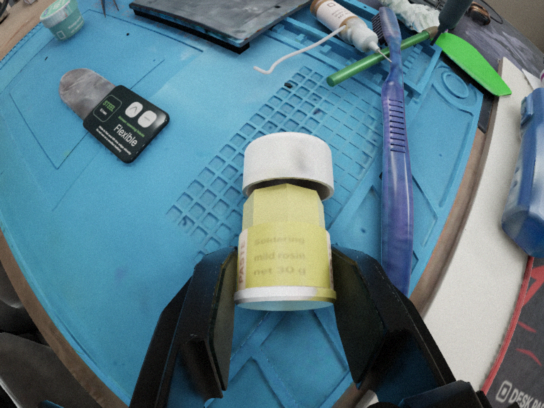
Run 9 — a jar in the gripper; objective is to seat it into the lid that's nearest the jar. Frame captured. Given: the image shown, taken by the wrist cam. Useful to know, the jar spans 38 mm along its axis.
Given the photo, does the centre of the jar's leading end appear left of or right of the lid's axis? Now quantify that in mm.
left, 1.7 mm
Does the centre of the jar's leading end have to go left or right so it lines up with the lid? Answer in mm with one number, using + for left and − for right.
-1.7
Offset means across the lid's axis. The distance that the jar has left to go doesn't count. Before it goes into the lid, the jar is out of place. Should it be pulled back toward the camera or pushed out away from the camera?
Pulled back
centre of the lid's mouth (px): [288, 194]
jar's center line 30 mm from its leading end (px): [284, 282]
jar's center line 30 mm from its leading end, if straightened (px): [283, 284]
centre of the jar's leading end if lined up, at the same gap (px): [288, 203]
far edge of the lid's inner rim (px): [287, 205]
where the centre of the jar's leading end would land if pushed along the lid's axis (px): [283, 196]
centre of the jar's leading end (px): [283, 204]
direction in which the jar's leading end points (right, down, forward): [0.00, -0.88, 0.47]
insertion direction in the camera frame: [0.01, -0.96, 0.28]
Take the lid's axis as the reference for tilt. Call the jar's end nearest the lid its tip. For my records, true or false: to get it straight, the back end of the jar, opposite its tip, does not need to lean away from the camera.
False
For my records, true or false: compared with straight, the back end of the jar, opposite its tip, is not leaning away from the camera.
True
